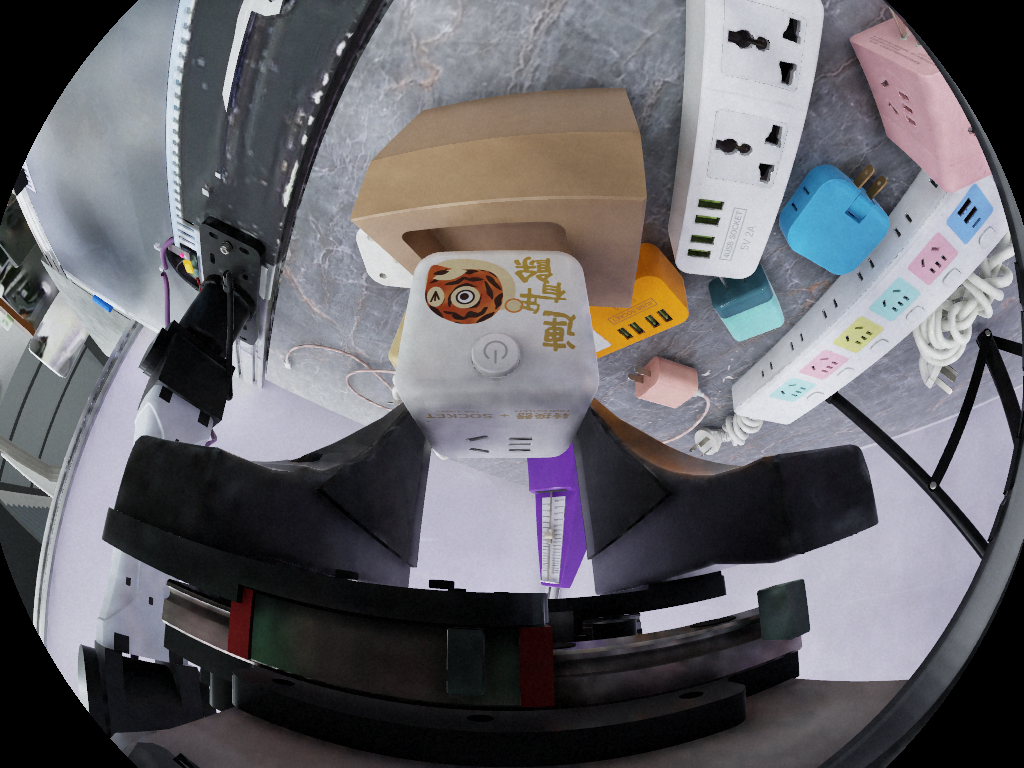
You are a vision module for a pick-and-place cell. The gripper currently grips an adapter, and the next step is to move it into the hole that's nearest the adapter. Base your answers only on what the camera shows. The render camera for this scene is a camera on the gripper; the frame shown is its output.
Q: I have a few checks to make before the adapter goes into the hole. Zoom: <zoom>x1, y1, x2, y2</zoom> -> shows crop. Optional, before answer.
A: <zoom>330, 180, 730, 580</zoom>
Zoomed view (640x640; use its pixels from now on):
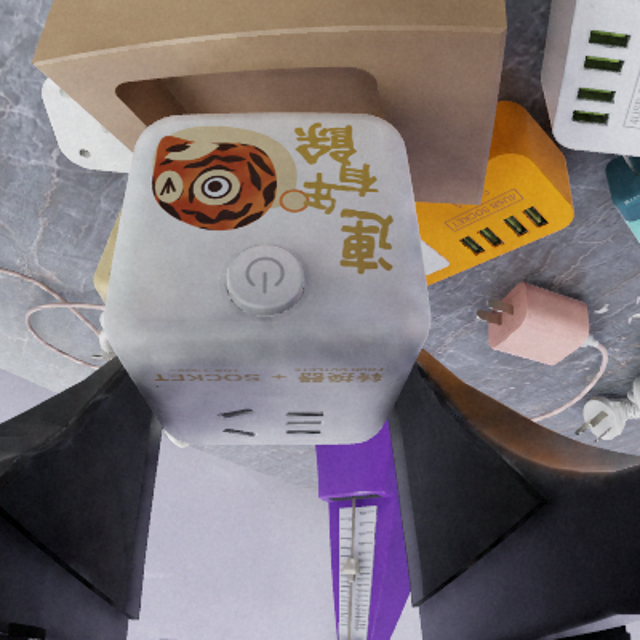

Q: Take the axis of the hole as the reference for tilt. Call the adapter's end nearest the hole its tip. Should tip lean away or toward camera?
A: toward

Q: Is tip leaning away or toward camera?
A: away

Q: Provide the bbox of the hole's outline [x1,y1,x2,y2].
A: [105, 66, 397, 185]

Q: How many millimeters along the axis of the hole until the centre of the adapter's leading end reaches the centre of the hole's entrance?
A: 15 mm

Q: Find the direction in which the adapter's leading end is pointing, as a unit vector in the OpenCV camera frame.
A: [-0.01, -0.89, 0.45]

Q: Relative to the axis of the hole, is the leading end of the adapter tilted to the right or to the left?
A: Left

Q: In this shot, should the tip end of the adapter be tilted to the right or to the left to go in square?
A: It should be tilted to the right.

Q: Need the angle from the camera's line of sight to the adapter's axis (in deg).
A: 50°

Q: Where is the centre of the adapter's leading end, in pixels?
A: (271, 189)

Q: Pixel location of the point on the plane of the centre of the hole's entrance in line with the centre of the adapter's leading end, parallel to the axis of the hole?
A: (278, 136)

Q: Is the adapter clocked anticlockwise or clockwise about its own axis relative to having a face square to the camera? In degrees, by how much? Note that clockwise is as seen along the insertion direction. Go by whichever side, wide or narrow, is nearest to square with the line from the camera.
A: Anticlockwise, 2°

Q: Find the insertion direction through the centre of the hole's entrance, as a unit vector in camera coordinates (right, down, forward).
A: [0.11, -0.98, 0.15]

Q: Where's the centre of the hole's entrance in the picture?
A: (268, 136)

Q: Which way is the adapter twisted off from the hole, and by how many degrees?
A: Clockwise, 13°

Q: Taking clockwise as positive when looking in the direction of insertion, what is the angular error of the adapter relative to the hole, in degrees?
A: 13°
